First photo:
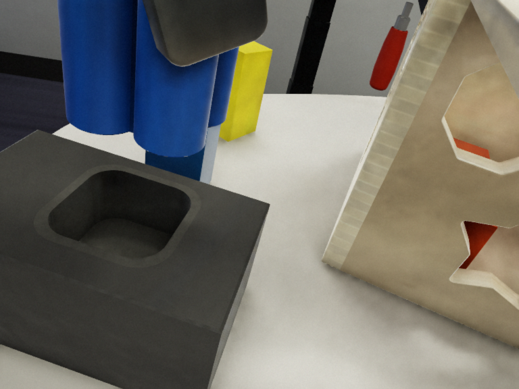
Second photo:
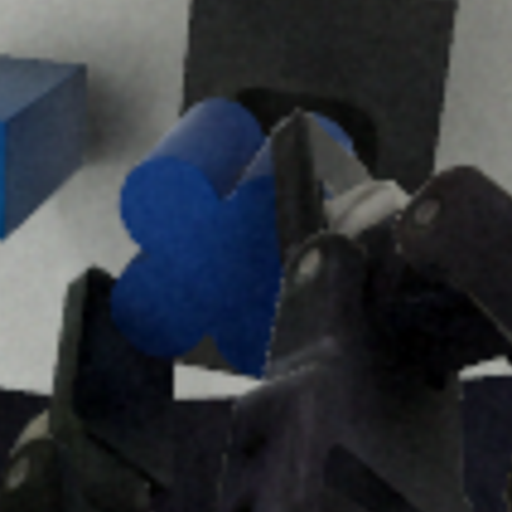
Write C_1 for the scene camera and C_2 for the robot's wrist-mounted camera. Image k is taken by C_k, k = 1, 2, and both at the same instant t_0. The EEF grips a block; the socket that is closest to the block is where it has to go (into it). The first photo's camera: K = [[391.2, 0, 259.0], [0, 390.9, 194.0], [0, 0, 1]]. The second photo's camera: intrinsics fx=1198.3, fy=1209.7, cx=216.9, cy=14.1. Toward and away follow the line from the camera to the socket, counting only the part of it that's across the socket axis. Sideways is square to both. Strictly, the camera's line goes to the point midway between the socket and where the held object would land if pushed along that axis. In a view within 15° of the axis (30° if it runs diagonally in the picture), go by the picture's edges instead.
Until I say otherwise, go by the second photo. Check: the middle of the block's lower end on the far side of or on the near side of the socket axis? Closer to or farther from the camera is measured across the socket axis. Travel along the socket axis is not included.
near side
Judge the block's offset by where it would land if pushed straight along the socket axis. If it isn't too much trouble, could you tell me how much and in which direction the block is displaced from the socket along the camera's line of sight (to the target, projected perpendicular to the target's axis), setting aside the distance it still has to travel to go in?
6 mm toward the camera
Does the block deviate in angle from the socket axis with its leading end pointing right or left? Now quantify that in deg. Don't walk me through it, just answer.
1° right
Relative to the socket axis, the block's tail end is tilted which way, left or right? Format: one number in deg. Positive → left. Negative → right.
1
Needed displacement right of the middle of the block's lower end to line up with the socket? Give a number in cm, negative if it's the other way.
0.4
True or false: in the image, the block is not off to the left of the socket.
False
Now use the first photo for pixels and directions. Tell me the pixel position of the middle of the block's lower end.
(153, 115)
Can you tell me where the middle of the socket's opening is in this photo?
(125, 209)
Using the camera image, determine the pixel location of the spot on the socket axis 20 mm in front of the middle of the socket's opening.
(125, 157)
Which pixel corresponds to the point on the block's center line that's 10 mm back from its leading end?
(155, 81)
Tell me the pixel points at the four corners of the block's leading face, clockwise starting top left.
(50, 121), (125, 78), (233, 111), (189, 166)
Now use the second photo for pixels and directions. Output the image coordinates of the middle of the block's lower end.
(260, 193)
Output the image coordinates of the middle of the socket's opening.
(291, 173)
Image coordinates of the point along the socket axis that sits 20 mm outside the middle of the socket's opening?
(277, 203)
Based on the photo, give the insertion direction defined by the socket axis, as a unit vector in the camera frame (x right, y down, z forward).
[0.21, -0.19, 0.96]
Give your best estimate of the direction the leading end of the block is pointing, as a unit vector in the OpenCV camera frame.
[0.22, -0.18, 0.96]
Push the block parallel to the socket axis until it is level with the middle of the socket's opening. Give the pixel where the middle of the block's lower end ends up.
(288, 141)
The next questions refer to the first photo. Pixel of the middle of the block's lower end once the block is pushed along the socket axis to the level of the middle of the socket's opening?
(148, 213)
